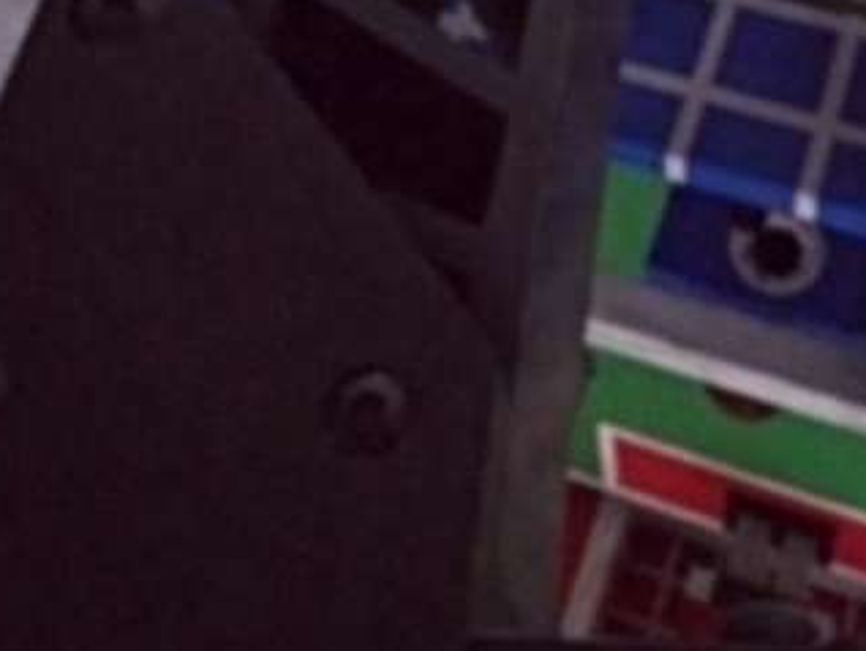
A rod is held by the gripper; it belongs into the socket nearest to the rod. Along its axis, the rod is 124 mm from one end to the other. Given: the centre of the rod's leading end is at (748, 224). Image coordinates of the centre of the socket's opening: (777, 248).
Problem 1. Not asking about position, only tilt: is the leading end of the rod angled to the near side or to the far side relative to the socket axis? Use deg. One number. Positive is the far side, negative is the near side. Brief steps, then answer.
If it were straight, the rod would be seen about 27° from end-on
It's seen about 29° from end-on
Its tail end leans 29 - 27 = 2° to the far side, so its leading end points to the near side
So: -2
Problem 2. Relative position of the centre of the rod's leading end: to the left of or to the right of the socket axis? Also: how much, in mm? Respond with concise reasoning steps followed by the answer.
Leading end at (748, 224), socket at (777, 248)
Gap along the axis ≈ 9.3 mm
Pushed straight in, it lands at (746, 260)
Its miss has a component of 29.9 px left
Scale that way ≈ 7.86 px/mm
Offset = 29.9 / 7.86 = 3.8 mm
So: 3.8 mm left
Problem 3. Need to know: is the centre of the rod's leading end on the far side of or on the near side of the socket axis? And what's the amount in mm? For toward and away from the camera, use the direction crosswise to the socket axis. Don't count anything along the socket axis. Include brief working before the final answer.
Leading end at (748, 224), socket at (777, 248)
Gap along the axis ≈ 9.3 mm
Pushed straight in, it lands at (746, 260)
Its miss has a component of 14.8 px to the near side
Scale that way ≈ 7.46 px/mm
Offset = 14.8 / 7.46 = 2.0 mm
So: 2.0 mm to the near side
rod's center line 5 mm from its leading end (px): (748, 203)
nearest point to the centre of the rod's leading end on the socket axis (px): (780, 212)
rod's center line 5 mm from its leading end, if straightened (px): (749, 204)
